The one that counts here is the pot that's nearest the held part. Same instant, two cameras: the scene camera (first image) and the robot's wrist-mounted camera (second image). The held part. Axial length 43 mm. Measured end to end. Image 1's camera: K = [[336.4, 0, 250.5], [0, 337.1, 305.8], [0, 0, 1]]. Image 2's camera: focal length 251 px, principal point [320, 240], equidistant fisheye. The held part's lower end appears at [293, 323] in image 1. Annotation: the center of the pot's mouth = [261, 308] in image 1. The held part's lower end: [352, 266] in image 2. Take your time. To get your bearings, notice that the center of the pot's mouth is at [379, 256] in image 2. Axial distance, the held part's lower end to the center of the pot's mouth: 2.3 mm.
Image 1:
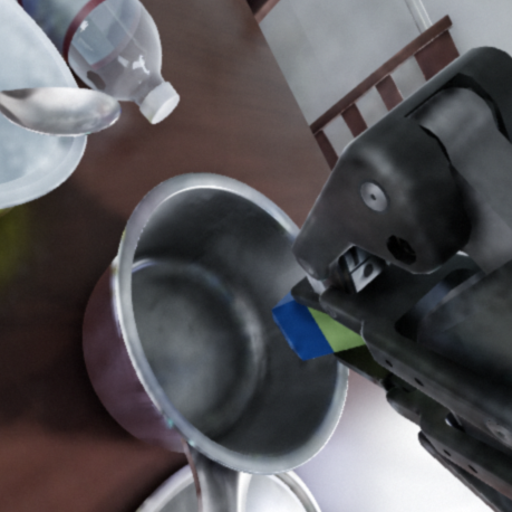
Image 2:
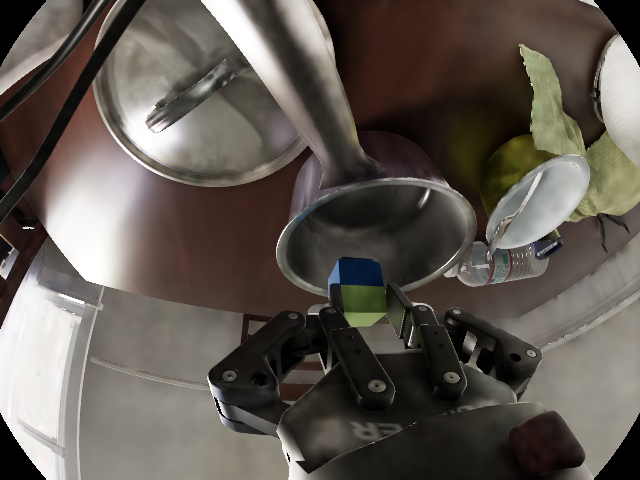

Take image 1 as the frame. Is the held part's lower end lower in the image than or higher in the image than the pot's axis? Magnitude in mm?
Lower, 14 mm

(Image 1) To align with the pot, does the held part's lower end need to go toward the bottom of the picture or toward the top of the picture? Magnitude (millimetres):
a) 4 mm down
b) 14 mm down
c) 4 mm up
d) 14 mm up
d

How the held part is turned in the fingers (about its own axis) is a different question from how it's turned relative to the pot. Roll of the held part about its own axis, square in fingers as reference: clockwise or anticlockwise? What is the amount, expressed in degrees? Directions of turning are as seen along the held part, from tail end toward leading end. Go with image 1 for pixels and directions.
Clockwise, 10°

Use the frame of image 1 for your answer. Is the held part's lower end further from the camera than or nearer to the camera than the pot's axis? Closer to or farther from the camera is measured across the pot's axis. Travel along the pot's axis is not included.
Further
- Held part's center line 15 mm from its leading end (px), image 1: [314, 315]
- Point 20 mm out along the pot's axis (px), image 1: [290, 295]
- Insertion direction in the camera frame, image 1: [-0.68, 0.32, 0.66]
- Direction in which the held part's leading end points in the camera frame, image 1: [-0.69, 0.32, 0.65]
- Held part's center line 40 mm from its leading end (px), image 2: [357, 316]
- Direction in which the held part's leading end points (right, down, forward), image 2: [-0.03, -0.81, 0.58]
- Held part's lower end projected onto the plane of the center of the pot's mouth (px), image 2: [352, 263]
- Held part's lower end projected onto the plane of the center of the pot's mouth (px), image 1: [289, 324]
